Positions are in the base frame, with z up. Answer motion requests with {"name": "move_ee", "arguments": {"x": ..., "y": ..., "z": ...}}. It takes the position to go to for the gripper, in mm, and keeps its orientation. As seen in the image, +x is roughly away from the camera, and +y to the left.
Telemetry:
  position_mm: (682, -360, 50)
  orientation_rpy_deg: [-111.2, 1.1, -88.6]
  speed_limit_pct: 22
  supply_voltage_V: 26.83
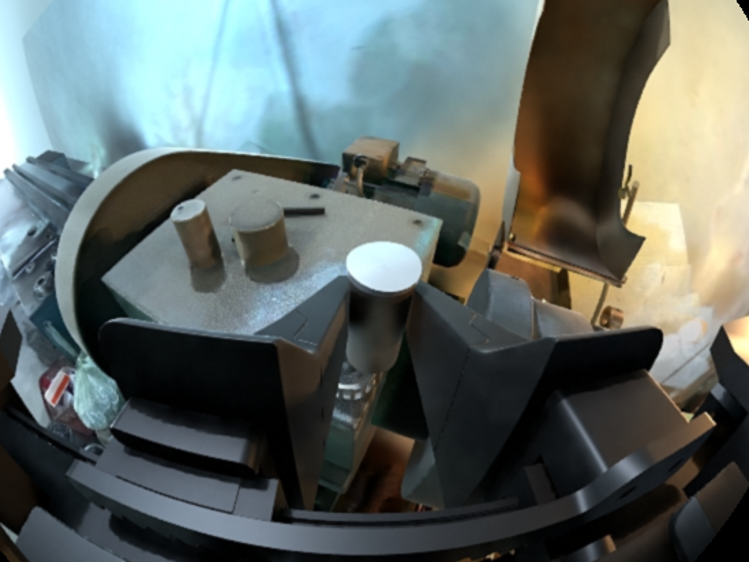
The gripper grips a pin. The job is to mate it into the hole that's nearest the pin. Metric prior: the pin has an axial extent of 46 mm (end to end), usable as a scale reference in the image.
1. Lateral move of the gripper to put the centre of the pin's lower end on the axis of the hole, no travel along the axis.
{"name": "move_ee", "arguments": {"x": 683, "y": -351, "z": 50}}
